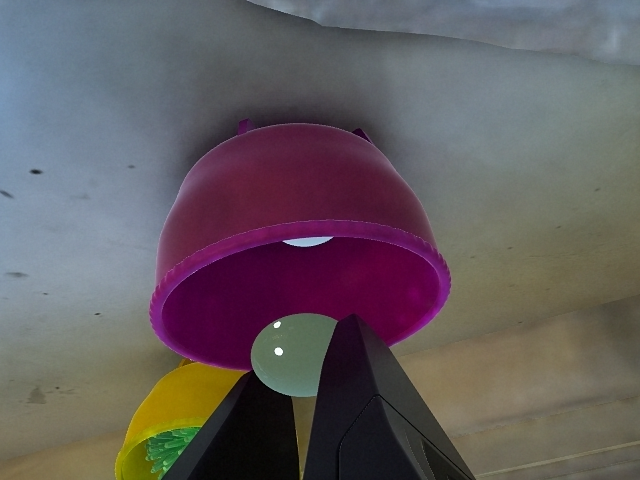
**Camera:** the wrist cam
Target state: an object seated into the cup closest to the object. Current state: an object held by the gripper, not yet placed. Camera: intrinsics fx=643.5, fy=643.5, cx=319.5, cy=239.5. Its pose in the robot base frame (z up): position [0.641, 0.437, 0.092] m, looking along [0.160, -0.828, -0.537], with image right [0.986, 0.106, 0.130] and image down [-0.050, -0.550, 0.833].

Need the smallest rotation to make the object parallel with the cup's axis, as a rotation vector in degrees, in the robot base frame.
[19, 6, 0]
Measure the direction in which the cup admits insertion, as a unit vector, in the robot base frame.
[0.00, 0.00, -1.00]
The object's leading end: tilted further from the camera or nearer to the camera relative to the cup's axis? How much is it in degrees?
19° further
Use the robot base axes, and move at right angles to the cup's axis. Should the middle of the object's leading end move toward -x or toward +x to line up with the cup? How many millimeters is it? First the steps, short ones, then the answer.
Move to the right ≈ 0.6 mm, along [0.99, 0.14, 0.00]
Move further from the camera ≈ 0.7 mm, along [0.14, -0.99, 0.00]
x: 0.6 × 0.99 + 0.7 × 0.14 = 0.7 mm
Final answer: 0.7 mm +x
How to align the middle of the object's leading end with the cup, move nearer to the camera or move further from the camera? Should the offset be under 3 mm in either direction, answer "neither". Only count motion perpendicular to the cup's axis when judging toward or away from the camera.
neither
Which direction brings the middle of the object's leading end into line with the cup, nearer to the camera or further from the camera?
Further
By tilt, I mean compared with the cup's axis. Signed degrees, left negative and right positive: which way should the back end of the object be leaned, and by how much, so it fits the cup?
+3°
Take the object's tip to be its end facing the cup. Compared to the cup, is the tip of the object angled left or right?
Right.
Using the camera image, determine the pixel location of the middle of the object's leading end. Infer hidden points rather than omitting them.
(304, 344)
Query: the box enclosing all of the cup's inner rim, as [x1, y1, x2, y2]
[161, 238, 440, 369]
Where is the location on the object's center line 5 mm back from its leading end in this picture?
(305, 364)
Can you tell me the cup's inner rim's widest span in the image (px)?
281
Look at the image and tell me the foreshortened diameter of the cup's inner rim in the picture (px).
126
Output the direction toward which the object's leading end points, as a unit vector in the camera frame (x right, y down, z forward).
[-0.06, -0.62, 0.79]
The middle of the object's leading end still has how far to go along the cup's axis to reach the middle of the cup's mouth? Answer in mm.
6.5 mm
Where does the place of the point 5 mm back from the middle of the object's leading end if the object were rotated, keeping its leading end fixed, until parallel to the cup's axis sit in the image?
(307, 368)
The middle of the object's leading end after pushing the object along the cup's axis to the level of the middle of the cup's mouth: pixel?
(300, 313)
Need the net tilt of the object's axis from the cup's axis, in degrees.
19
